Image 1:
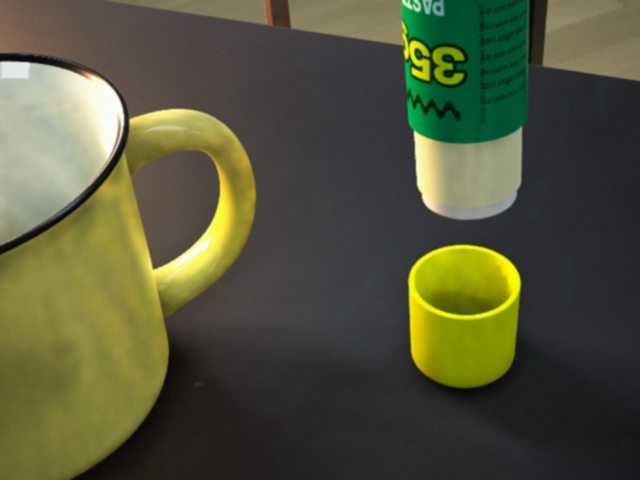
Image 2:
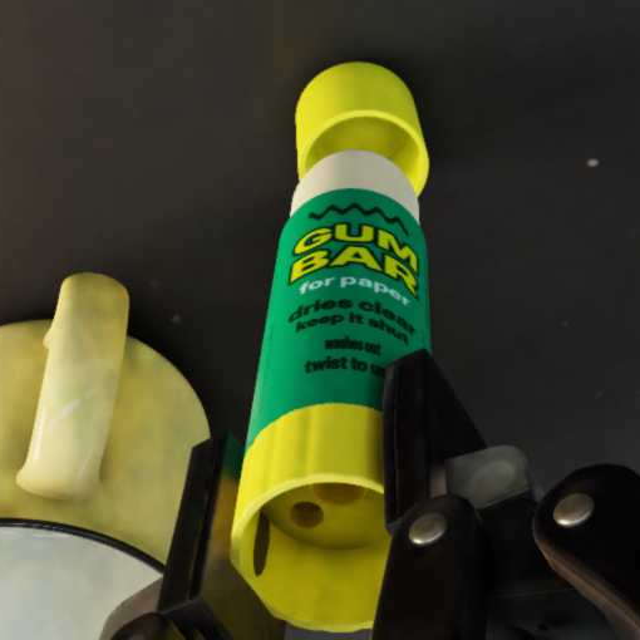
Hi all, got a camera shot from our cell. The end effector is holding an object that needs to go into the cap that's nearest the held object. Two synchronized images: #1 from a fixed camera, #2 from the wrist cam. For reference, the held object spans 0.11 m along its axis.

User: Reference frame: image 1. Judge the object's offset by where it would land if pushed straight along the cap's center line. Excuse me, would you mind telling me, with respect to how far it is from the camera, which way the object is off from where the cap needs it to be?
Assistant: Too far from the camera
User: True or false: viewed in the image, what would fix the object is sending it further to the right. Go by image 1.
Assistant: False
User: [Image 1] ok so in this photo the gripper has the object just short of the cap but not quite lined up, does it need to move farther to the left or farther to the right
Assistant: farther to the left
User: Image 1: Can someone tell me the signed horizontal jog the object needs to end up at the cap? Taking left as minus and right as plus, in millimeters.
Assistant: -1 mm
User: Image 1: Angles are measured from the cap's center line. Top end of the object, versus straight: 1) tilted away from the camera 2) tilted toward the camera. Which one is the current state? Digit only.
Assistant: 1
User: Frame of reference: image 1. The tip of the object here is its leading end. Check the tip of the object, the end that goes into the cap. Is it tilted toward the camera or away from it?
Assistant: Toward the camera
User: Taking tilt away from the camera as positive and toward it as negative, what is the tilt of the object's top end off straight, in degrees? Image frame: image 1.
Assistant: +6°
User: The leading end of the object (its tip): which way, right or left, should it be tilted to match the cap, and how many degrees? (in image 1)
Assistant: Left, 2°
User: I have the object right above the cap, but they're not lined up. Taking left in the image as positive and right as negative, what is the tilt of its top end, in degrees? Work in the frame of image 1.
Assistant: 2°
